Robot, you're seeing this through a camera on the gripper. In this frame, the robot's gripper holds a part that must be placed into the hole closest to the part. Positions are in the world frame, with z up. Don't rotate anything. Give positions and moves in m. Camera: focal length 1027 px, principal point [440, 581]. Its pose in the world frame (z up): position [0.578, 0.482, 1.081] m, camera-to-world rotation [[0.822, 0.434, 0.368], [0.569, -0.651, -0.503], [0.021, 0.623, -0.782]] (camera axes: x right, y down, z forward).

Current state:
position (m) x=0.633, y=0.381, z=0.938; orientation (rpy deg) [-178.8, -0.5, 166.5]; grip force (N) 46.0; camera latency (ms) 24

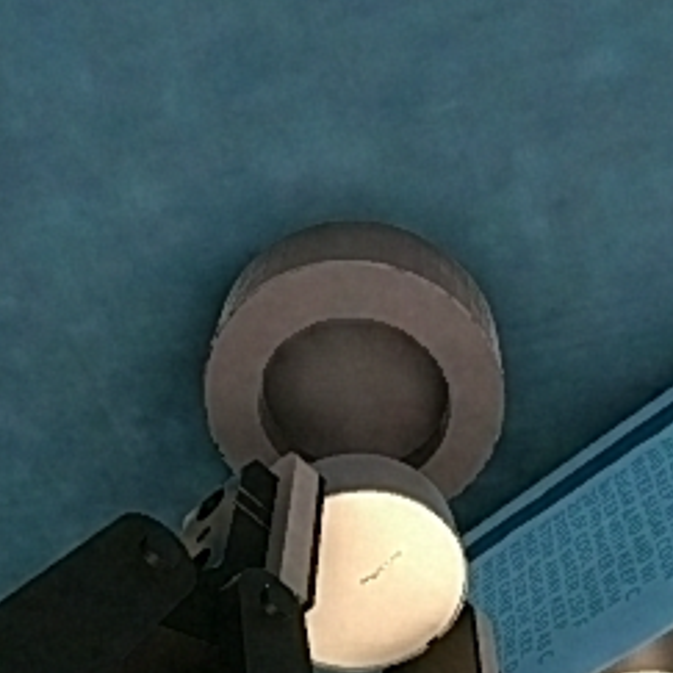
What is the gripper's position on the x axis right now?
0.633
